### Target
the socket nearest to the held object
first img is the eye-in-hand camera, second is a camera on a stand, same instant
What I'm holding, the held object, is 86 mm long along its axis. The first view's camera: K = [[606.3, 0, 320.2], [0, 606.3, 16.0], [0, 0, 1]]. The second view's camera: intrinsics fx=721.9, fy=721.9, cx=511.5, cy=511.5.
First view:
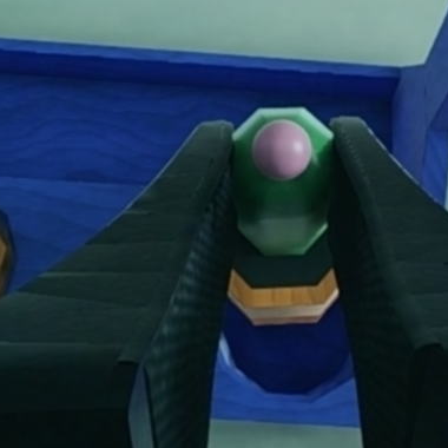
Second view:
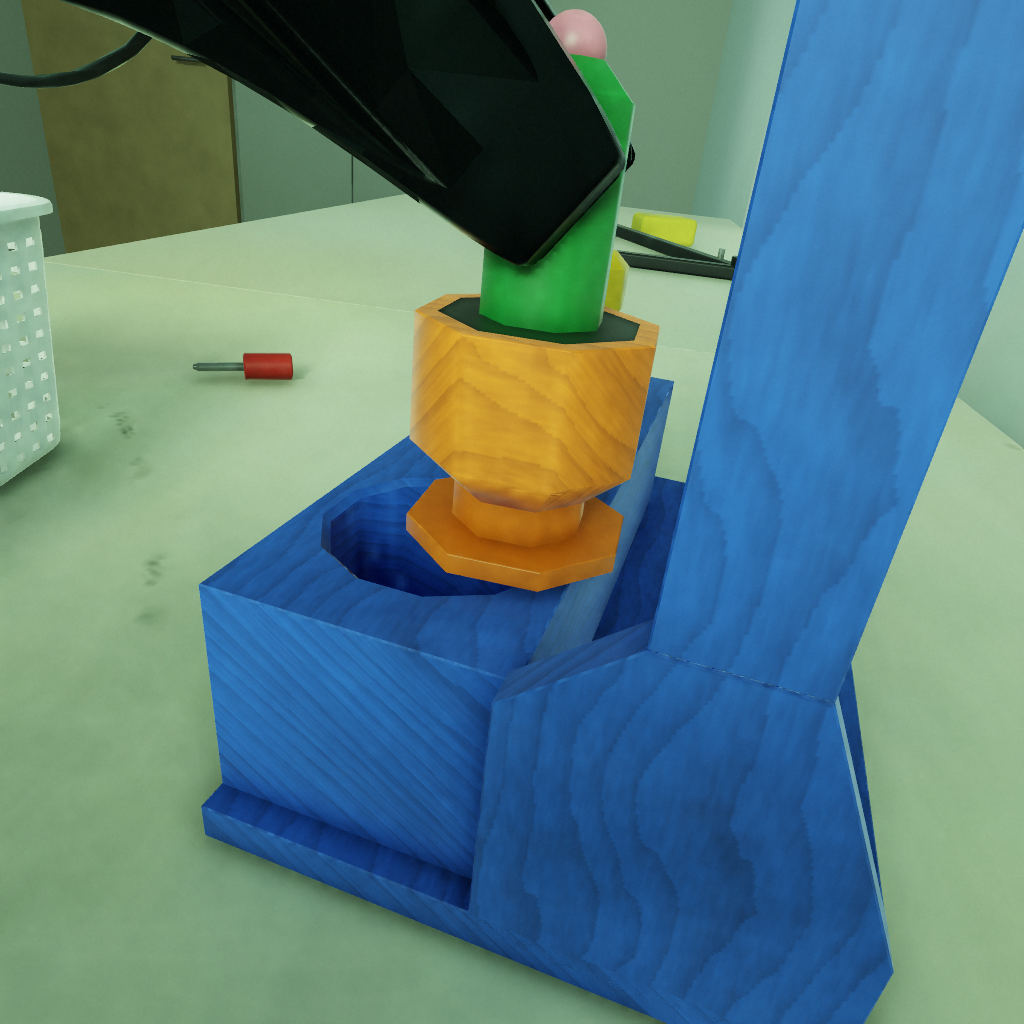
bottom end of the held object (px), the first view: [284, 244]
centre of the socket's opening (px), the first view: [293, 300]
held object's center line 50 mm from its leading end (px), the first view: [283, 198]
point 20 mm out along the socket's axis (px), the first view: [295, 290]
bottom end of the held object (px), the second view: [516, 531]
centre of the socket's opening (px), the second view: [443, 528]
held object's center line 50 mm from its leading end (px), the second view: [547, 269]
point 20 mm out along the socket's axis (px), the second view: [449, 434]
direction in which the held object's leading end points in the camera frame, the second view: [-0.10, 0.89, 0.45]
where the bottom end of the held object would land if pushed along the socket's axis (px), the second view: [515, 537]
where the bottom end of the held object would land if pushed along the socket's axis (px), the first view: [284, 245]

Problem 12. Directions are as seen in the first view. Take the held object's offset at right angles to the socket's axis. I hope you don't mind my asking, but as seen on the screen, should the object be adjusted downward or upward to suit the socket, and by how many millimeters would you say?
Downward, 14 mm

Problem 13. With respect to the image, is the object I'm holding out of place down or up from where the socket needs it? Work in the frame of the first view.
up

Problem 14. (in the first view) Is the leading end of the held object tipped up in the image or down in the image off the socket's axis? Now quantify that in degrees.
0 degrees

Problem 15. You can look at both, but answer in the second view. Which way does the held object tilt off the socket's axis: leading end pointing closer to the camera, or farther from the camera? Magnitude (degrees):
closer, 1 degree
